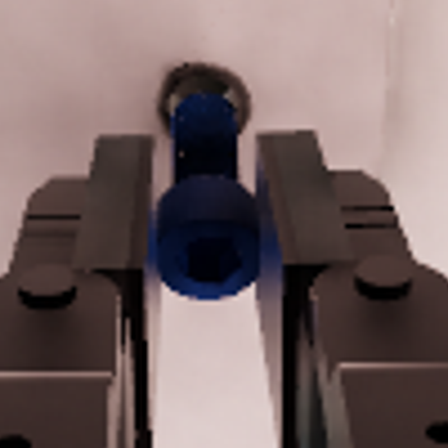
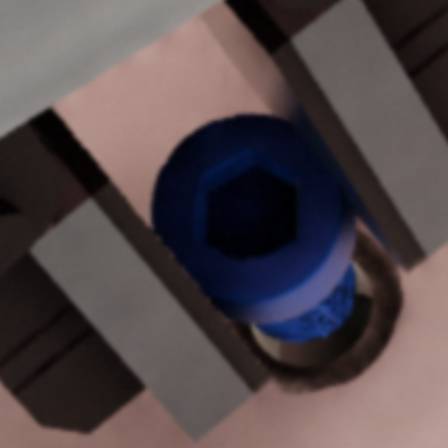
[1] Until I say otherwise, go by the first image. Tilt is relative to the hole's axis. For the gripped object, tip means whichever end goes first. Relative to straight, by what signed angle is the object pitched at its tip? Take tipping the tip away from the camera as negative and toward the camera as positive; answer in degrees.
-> +10.2°

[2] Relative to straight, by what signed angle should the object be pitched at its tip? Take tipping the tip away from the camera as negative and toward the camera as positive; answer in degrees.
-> -10.2°
